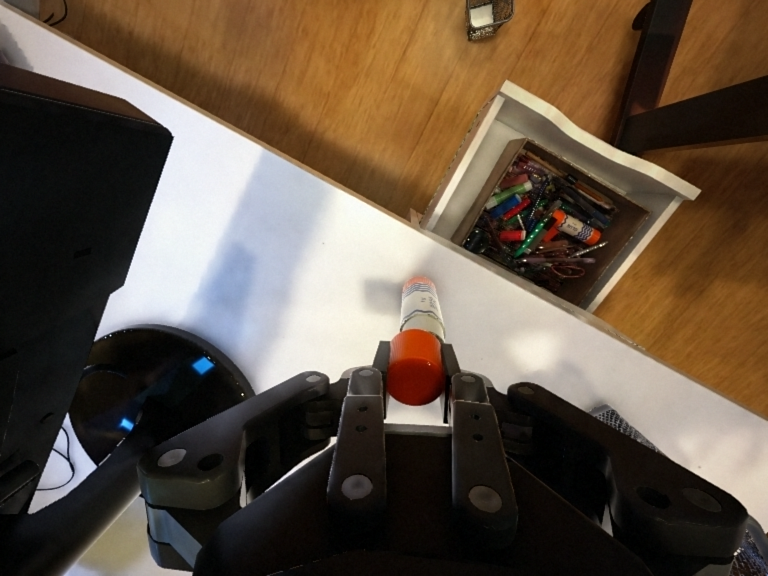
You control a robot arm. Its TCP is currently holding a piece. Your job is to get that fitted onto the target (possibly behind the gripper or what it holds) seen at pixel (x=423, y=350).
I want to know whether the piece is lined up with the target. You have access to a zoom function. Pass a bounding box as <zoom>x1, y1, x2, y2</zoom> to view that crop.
<zoom>360, 270, 470, 380</zoom>
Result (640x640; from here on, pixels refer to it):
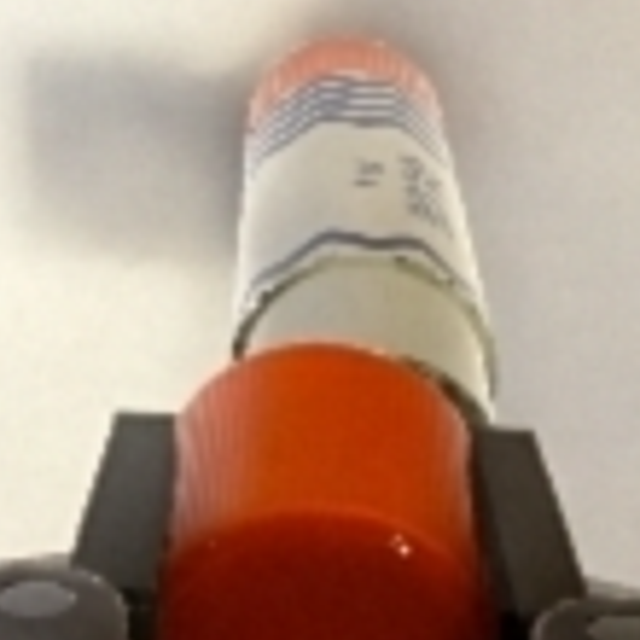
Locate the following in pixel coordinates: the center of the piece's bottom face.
(319, 476)
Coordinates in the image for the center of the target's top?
(370, 471)
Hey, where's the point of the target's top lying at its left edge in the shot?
(238, 474)
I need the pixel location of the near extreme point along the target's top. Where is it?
(364, 350)
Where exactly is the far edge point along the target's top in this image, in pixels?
(375, 586)
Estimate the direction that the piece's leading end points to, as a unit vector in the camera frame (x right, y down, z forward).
[0.10, -0.39, 0.92]
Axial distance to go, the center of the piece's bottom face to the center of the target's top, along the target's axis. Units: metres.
0.0047 m
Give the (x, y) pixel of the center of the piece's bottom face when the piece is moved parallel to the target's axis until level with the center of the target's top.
(318, 450)
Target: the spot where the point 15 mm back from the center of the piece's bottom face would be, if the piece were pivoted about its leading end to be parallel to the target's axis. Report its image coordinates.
(321, 570)
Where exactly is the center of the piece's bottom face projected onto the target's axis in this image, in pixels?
(372, 497)
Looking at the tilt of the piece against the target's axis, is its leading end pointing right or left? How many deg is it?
1 deg right
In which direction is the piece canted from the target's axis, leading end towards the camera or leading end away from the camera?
towards
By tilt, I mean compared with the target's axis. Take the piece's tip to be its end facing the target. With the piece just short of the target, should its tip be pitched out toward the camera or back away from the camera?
Back away from the camera
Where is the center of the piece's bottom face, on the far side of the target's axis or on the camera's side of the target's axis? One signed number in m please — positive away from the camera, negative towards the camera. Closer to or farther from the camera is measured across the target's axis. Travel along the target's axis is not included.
-0.0022
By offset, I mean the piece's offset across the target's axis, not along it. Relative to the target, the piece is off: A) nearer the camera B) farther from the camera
A
